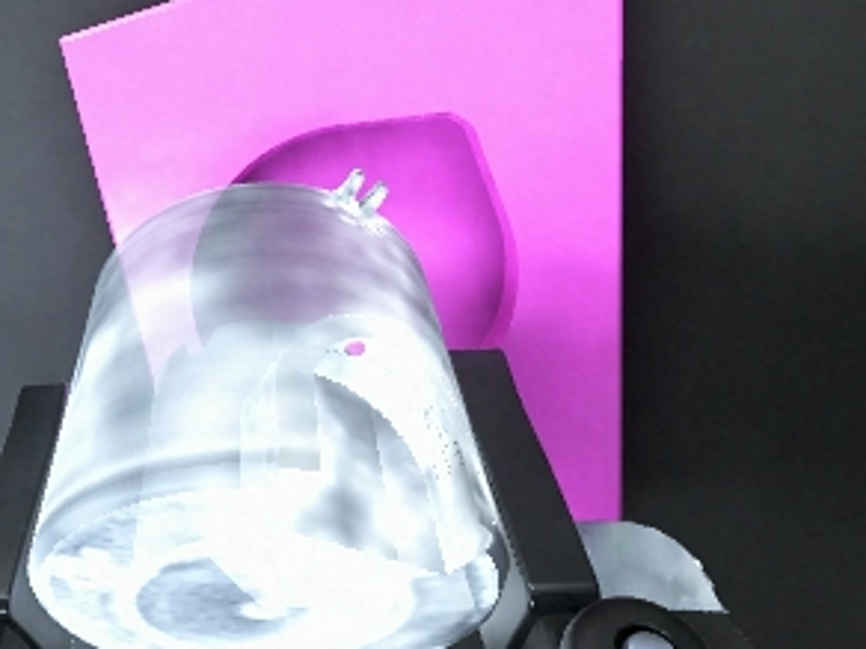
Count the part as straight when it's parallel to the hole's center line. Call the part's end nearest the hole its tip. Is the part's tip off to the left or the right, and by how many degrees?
The left, 10°
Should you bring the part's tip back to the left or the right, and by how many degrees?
The right, 10°
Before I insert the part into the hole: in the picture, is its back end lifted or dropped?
Dropped
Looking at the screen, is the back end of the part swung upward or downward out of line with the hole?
downward
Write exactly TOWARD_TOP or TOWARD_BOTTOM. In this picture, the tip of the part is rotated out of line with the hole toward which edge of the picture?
TOWARD_TOP
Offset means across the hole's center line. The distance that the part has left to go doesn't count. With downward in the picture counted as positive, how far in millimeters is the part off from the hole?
+4.4 mm
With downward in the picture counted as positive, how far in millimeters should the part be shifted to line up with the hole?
-4.4 mm
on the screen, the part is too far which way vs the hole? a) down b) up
a
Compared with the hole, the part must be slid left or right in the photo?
Right
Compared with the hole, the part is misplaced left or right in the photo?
Left
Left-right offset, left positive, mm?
14.5 mm
